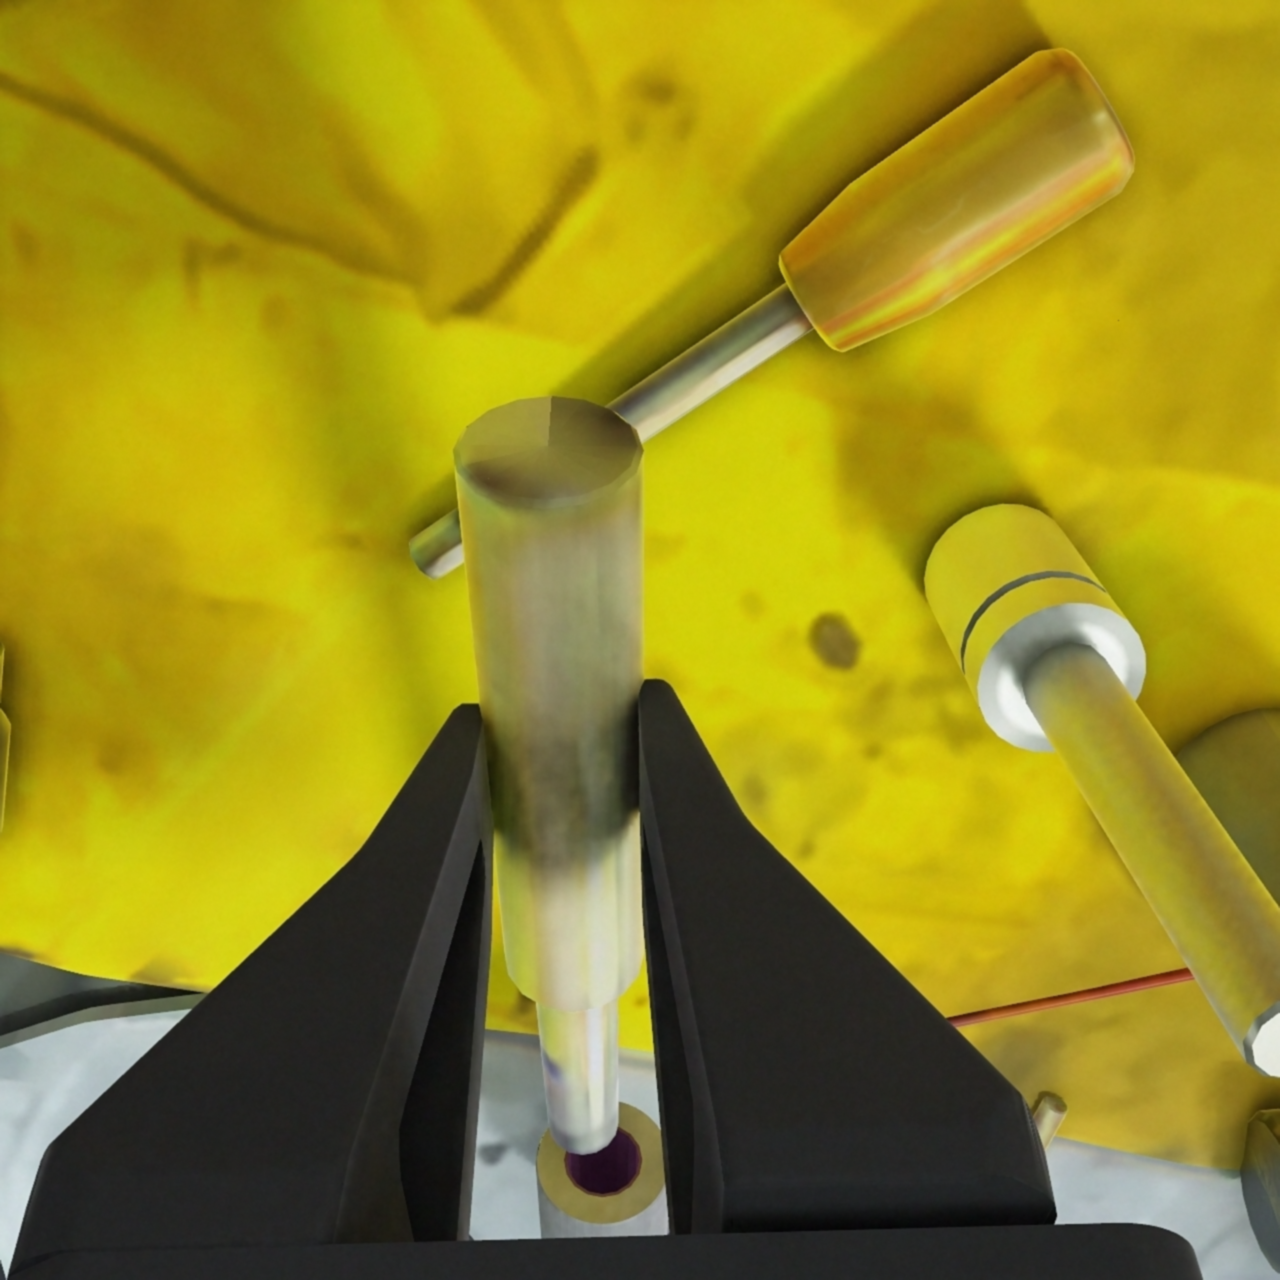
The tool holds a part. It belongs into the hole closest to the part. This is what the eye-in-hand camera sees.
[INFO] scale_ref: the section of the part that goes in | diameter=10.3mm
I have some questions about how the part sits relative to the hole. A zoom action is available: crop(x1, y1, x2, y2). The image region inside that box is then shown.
crop(340, 900, 720, 1280)
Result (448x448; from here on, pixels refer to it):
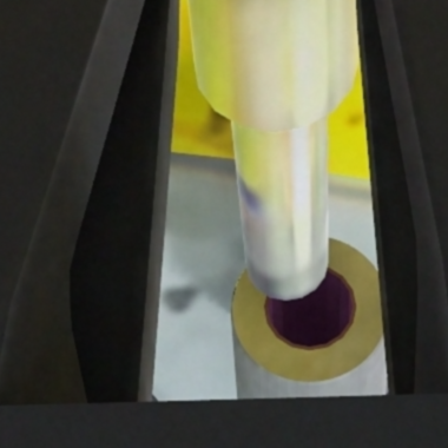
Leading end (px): [287, 264]
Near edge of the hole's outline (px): [311, 346]
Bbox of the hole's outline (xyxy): [268, 268, 351, 345]
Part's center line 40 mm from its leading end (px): [277, 67]
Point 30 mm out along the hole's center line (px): [308, 184]
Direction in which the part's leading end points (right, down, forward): [0.00, 0.74, 0.67]
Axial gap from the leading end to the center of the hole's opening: 22 mm
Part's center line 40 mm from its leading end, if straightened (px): [281, 74]
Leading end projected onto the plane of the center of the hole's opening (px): [289, 351]
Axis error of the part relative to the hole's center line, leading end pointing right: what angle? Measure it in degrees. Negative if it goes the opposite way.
1
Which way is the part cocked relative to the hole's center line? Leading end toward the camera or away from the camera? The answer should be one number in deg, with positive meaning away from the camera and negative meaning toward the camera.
-1
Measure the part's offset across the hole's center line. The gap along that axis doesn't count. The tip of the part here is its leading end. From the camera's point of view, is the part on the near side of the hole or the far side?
The near side.
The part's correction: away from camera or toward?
Away from the camera.
